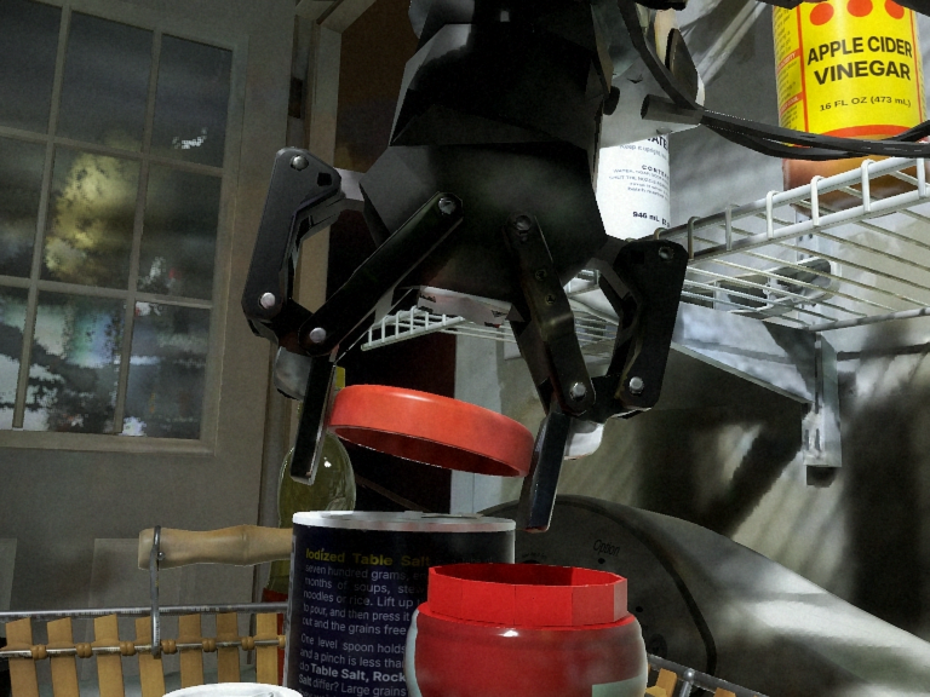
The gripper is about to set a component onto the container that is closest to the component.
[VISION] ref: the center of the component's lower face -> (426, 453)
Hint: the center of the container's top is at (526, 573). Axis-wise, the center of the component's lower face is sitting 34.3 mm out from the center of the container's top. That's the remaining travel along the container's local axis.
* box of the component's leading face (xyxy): [326, 426, 527, 478]
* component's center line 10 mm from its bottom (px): (434, 423)
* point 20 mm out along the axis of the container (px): (527, 504)
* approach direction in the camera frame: [-0.04, 0.99, -0.16]
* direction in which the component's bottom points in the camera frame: [-0.22, 0.94, -0.24]
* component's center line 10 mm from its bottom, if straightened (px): (428, 422)
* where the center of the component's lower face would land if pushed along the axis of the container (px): (421, 565)
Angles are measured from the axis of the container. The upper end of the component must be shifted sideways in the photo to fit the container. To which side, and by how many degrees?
Left, 11°
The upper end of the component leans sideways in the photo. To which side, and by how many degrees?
Right, 11°
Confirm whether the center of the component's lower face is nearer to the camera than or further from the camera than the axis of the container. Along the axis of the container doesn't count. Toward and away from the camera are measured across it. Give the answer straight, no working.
further
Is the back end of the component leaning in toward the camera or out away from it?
away
